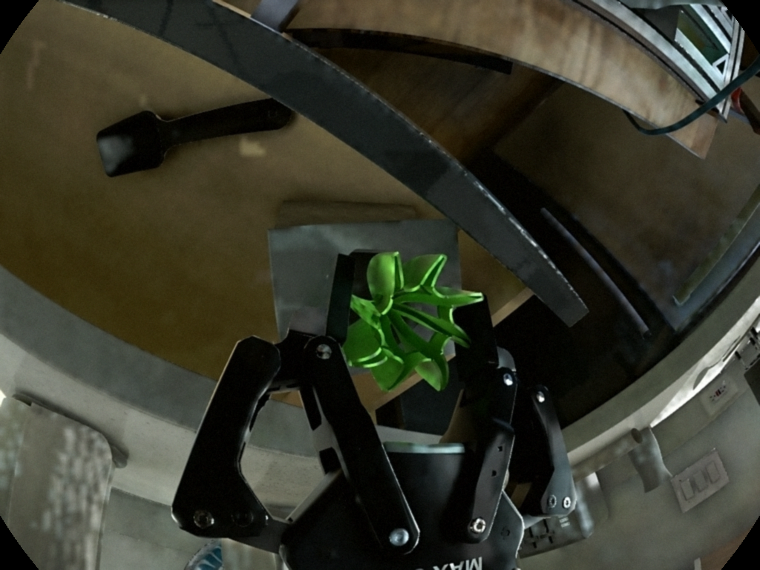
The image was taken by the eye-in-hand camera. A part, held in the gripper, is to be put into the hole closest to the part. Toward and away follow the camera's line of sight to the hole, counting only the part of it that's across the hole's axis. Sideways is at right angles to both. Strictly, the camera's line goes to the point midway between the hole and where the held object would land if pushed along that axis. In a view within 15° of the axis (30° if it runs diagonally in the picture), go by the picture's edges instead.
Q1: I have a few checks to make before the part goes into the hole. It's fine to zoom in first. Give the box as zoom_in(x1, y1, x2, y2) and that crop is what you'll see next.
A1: zoom_in(270, 270, 440, 440)
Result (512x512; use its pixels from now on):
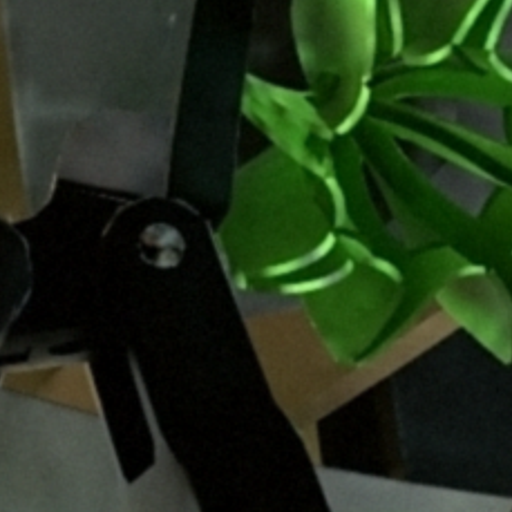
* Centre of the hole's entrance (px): (315, 94)
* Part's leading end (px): (335, 105)
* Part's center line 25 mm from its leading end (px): (385, 134)
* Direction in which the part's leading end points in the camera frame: [-0.30, -0.12, 0.95]
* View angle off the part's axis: 20°
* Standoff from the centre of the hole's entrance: 5.2 mm
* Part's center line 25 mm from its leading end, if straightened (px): (388, 124)
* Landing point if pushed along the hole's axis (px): (326, 101)

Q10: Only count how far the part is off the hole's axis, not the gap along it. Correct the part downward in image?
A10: No

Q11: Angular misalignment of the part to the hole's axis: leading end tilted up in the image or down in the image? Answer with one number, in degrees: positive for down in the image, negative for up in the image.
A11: -4

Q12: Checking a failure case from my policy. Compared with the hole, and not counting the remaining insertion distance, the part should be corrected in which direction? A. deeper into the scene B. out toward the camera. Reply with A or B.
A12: B

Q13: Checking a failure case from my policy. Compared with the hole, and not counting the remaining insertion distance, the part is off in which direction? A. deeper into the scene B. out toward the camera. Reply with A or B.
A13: A
